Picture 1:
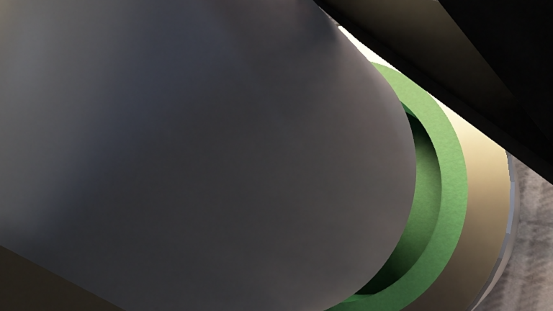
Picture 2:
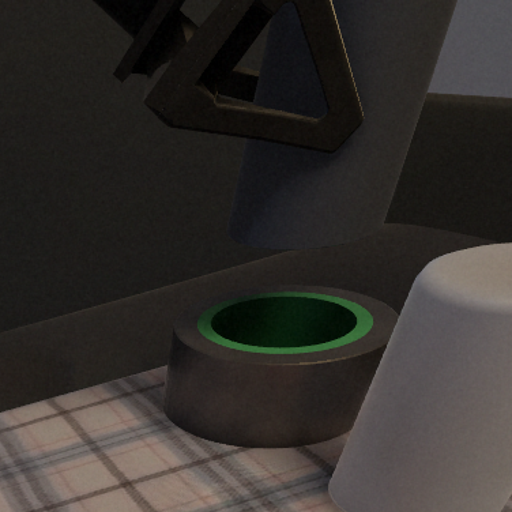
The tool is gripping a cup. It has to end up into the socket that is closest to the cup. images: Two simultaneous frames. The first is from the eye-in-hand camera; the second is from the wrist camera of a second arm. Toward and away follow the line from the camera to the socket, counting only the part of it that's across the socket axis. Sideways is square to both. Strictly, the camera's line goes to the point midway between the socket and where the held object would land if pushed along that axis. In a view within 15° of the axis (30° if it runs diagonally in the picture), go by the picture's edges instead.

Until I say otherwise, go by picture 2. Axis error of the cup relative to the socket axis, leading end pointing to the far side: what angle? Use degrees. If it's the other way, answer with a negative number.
1
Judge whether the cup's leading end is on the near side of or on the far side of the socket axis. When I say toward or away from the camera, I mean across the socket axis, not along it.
Near side
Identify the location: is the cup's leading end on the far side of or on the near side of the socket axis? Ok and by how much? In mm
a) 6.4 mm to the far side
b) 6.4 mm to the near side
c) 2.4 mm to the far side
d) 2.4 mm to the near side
d
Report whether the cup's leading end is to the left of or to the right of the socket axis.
Left
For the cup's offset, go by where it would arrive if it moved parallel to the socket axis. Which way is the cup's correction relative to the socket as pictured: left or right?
Right
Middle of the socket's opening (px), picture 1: [326, 188]
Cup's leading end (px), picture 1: [272, 171]
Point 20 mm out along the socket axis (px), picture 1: [303, 181]
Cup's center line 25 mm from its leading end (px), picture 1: [222, 156]
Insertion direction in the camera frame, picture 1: [0.43, 0.15, 0.89]
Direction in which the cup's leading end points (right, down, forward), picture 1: [0.42, 0.16, 0.89]
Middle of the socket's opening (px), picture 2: [281, 320]
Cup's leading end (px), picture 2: [301, 226]
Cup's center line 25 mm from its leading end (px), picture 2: [317, 168]
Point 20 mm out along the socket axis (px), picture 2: [291, 283]
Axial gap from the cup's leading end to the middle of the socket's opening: 48.4 mm
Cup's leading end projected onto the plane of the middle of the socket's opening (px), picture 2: [276, 322]
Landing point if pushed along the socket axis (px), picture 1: [336, 189]
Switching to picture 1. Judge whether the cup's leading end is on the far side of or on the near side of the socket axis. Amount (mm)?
3.4 mm to the near side
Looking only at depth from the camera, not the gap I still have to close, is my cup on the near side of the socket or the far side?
It's on the near side.
